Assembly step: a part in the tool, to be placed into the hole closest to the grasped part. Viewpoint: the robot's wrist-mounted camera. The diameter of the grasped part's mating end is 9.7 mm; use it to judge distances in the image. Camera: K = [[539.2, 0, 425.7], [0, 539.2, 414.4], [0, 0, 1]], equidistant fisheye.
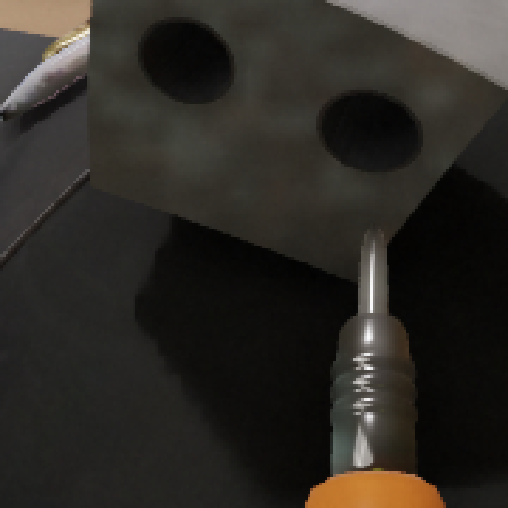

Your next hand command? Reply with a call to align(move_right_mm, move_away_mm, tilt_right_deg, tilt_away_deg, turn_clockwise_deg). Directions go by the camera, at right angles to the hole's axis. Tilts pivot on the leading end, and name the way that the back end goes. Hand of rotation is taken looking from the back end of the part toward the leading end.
align(-4.6, -6.4, -11, 1, 0)

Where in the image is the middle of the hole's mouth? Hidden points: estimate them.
(369, 133)

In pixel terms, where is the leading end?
(374, 225)

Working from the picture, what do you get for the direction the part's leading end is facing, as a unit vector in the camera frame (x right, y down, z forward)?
[-0.04, -0.94, 0.34]

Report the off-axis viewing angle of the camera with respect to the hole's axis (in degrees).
40

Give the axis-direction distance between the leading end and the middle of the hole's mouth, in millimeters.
10.7

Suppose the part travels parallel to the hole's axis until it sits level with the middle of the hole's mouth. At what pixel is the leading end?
(389, 173)
